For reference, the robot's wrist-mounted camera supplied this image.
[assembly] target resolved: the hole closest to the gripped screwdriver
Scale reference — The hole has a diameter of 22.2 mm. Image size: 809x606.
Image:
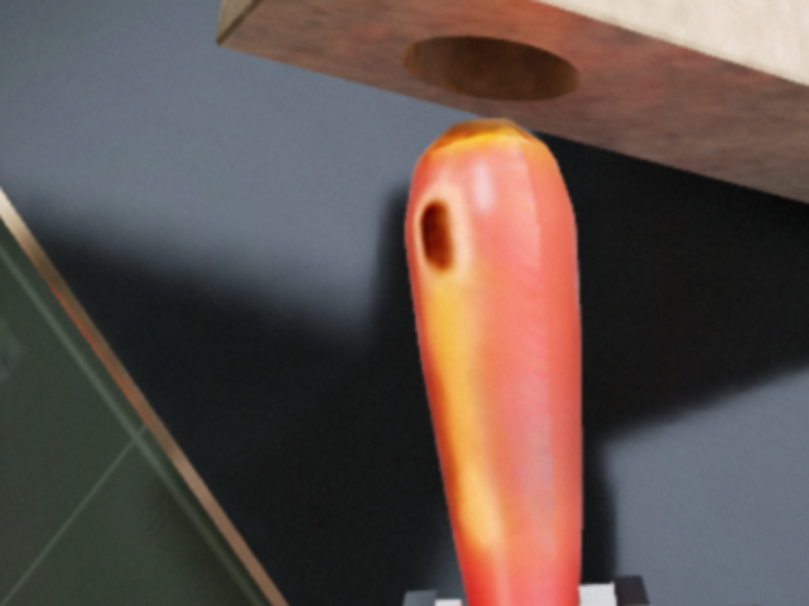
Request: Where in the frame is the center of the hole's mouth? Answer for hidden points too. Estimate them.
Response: [490, 70]
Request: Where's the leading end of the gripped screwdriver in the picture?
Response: [480, 124]
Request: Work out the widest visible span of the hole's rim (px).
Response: 182
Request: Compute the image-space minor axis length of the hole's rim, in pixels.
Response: 62
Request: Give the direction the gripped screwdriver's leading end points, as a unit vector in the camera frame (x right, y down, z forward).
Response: [-0.09, -1.00, 0.03]
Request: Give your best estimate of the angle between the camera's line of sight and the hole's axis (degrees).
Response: 71
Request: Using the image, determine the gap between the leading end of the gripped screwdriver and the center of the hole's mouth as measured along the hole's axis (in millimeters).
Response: 7
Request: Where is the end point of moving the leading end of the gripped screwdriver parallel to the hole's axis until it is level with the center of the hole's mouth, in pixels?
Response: [487, 72]
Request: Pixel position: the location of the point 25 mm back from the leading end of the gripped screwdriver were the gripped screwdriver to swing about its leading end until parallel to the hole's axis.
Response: [455, 325]
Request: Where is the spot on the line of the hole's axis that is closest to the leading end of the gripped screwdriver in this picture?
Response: [484, 123]
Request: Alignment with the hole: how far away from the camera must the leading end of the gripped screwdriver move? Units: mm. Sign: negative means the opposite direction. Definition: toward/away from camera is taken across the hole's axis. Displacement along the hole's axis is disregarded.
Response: -1
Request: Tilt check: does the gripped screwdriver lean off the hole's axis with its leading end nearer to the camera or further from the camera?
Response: nearer
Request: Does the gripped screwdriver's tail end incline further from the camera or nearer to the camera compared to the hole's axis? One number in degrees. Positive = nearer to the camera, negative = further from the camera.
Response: -7
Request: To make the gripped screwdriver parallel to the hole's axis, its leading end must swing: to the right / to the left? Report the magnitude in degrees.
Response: 12° right
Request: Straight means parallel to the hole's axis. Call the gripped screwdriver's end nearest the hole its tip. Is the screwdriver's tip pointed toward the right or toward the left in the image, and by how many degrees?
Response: Toward the left, 12°
